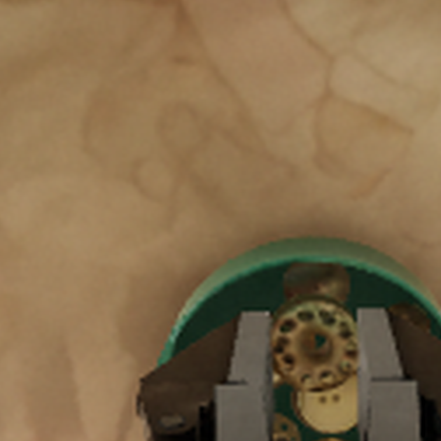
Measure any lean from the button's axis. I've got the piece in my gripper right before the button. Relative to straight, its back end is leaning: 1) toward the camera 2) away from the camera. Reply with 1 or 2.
1

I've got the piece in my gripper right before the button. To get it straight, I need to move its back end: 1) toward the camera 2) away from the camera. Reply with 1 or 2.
2

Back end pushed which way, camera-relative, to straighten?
Away from the camera.

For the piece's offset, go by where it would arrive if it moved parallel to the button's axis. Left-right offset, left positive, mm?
2 mm

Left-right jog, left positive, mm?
-2 mm

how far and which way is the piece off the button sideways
2 mm left
